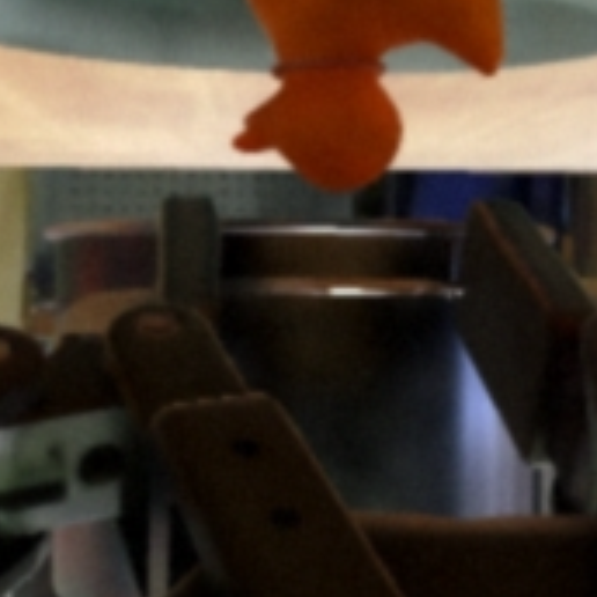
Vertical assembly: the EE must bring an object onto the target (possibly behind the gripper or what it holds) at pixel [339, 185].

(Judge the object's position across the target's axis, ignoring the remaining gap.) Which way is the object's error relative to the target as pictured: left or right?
Left
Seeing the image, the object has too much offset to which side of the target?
The left
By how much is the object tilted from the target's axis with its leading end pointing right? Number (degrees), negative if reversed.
-1
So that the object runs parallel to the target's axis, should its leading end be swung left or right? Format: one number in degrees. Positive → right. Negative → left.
+1
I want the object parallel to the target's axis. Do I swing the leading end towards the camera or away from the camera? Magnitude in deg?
1° towards
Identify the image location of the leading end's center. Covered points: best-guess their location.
x=291, y=229
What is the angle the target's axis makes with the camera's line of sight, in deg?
86
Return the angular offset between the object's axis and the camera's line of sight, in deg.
87
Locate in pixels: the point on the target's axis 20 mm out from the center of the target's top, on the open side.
x=338, y=289
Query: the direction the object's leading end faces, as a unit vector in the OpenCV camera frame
[0.01, -1.00, 0.06]
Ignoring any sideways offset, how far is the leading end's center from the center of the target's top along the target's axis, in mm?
9 mm
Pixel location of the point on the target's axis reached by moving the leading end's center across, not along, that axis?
x=338, y=230
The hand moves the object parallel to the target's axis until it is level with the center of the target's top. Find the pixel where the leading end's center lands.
x=292, y=184
